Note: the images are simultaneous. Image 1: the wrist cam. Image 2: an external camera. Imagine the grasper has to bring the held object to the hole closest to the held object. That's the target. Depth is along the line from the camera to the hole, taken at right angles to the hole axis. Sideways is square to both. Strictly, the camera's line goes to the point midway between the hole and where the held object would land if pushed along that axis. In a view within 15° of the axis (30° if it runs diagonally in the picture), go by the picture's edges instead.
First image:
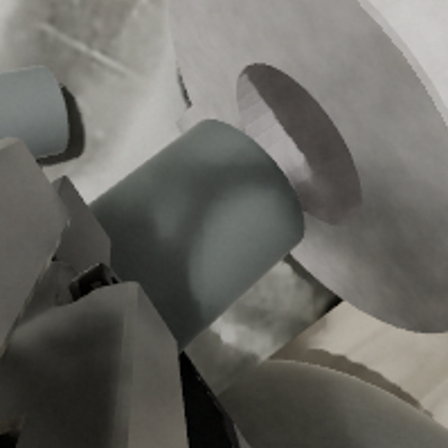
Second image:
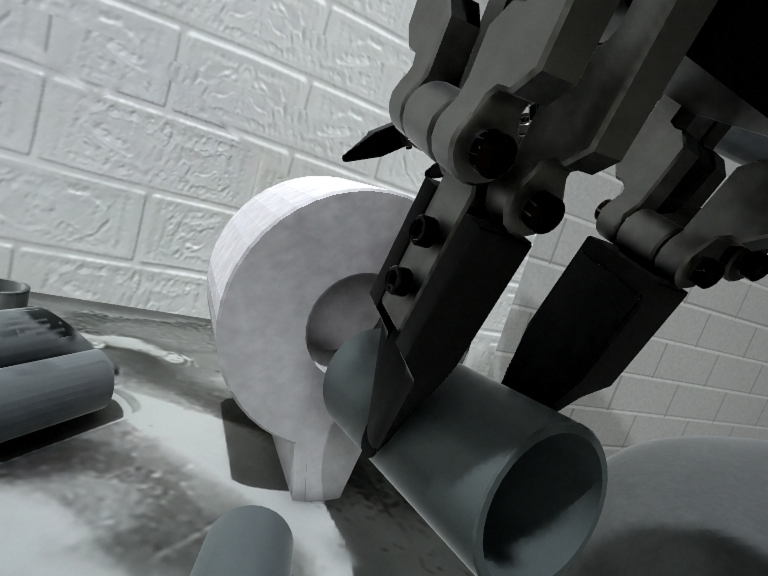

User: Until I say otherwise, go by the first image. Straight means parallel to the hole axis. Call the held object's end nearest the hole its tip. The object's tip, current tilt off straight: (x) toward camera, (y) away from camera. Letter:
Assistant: y
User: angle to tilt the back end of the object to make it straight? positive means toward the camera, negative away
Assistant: -6°
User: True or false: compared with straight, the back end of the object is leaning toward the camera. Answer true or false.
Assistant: true
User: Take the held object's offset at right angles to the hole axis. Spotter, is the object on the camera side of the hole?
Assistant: No
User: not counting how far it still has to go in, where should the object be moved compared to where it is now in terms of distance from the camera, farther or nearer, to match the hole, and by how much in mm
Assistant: nearer, 14.4 mm
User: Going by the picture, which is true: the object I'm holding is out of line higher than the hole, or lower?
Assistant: lower
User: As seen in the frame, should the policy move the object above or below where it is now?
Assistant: Above
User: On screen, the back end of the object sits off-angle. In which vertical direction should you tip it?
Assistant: Up
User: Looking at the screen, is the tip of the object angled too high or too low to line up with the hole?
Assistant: Too high
